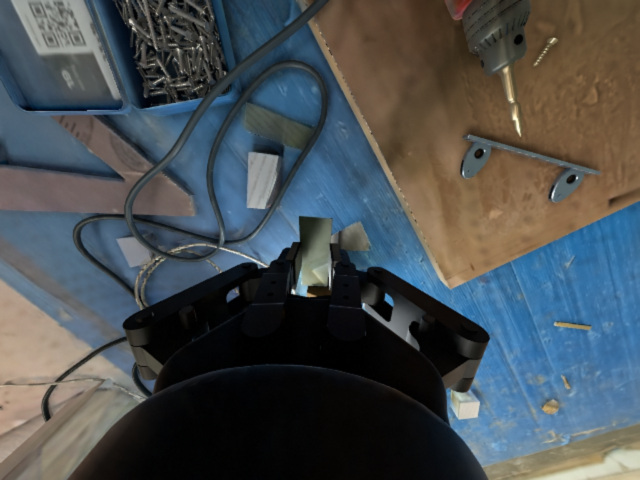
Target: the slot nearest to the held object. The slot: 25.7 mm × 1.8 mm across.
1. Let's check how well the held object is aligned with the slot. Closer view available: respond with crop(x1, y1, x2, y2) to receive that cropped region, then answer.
crop(230, 200, 370, 340)
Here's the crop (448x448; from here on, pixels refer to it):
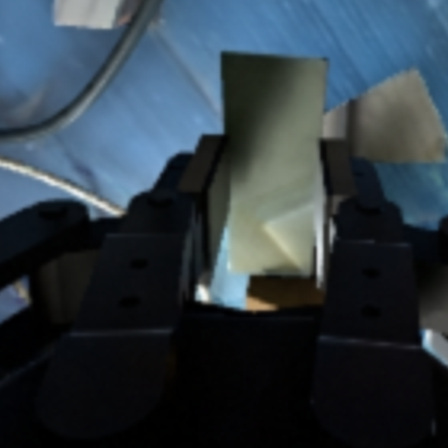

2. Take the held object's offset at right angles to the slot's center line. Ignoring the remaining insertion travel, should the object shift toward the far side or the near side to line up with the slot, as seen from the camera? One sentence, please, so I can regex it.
It should shift toward the far side.

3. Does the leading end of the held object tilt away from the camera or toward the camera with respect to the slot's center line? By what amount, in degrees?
away, 12°

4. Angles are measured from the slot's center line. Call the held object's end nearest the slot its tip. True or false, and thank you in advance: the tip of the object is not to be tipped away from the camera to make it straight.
True
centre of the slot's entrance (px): (308, 277)
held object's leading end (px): (269, 275)
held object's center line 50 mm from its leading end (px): (273, 128)
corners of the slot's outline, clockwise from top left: (265, 273), (351, 277), (351, 280), (264, 277)
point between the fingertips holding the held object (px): (271, 182)
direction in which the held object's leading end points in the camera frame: [-0.03, 0.85, 0.52]
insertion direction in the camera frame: [-0.02, 0.94, 0.33]
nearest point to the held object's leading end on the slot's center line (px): (308, 270)
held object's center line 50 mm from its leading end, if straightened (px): (272, 112)
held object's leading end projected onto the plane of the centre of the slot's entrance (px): (269, 282)
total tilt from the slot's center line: 12°
